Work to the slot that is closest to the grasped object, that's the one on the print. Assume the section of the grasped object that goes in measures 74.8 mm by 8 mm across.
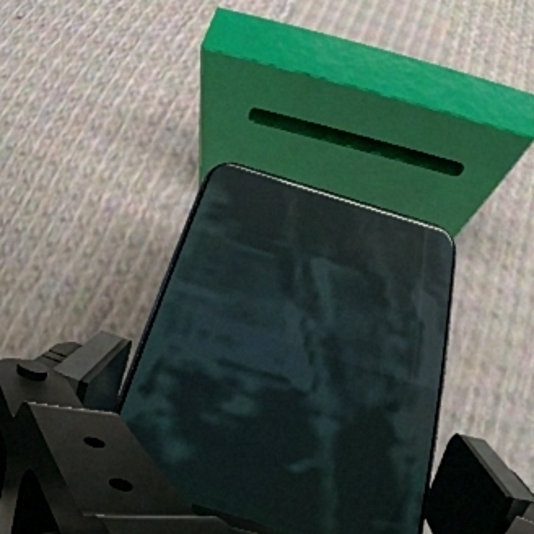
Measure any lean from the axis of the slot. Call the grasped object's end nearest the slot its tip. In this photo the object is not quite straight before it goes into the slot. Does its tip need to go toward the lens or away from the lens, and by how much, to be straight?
Toward the lens, 9°
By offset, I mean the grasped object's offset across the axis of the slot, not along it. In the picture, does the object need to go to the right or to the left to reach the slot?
It needs to go to the right.
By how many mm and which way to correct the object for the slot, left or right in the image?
3 mm right
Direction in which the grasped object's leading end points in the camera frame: [0.22, -0.75, 0.63]
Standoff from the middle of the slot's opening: 33 mm
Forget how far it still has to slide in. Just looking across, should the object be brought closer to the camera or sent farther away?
farther away
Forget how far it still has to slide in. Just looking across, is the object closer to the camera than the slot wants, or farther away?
closer
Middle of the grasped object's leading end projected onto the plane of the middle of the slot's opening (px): (356, 108)
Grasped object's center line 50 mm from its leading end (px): (299, 354)
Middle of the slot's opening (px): (357, 142)
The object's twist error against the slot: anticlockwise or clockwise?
The twist error is clockwise.
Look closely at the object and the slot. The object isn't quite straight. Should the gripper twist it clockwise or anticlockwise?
anticlockwise
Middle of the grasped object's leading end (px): (336, 198)
